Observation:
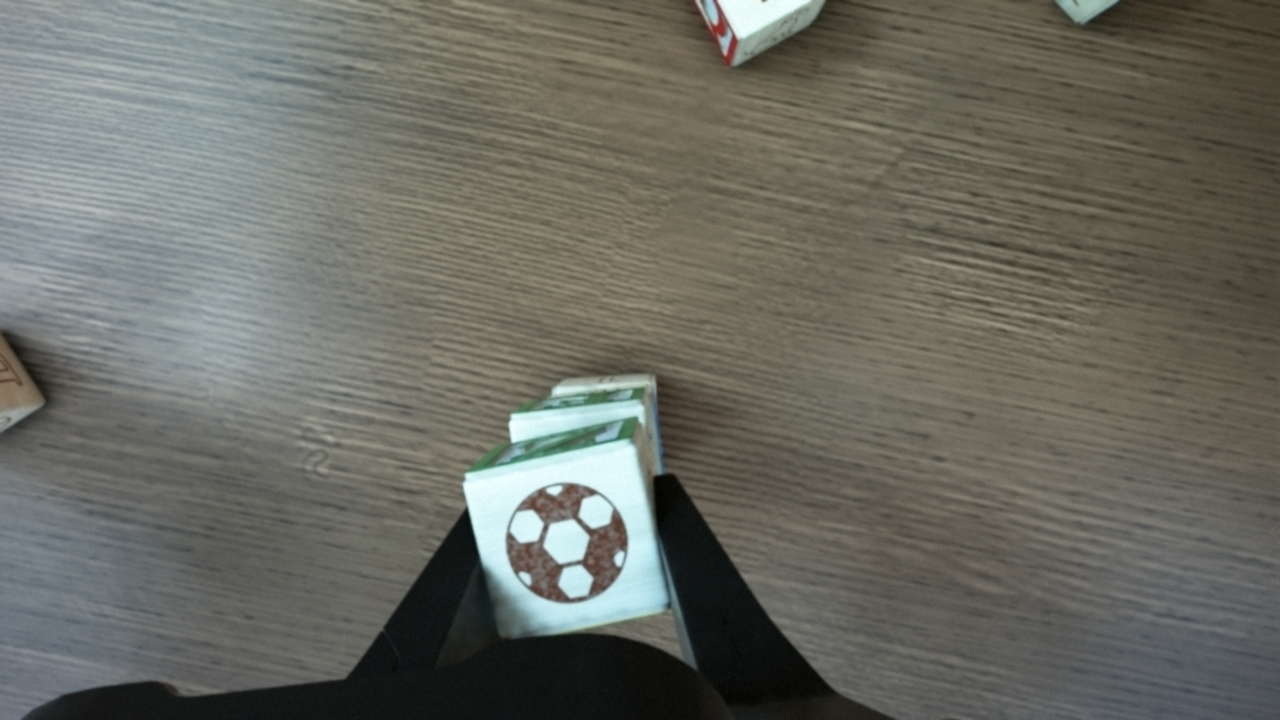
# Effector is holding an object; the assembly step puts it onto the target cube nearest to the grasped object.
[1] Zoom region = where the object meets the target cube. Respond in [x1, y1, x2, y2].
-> [430, 330, 790, 690]
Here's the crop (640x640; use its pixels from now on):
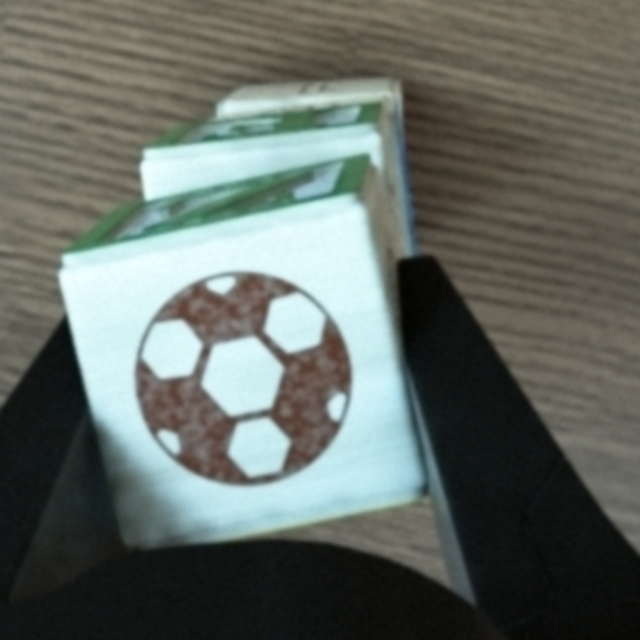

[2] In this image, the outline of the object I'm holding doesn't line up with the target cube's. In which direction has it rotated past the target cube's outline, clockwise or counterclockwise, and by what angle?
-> Counterclockwise, 6°.

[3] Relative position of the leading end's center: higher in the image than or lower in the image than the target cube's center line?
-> Lower

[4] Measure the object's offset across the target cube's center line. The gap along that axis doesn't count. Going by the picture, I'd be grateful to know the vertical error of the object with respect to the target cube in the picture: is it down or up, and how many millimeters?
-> Down, 3 mm

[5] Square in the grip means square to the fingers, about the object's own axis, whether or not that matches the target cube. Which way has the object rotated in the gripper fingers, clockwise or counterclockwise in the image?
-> Counterclockwise

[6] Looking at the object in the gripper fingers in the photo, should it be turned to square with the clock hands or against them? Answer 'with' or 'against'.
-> with

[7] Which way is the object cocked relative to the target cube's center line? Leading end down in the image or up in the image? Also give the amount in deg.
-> 0°

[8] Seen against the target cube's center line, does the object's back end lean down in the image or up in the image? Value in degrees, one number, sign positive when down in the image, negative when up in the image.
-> 0
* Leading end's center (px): (274, 306)
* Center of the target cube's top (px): (274, 257)
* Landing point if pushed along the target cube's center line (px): (283, 280)
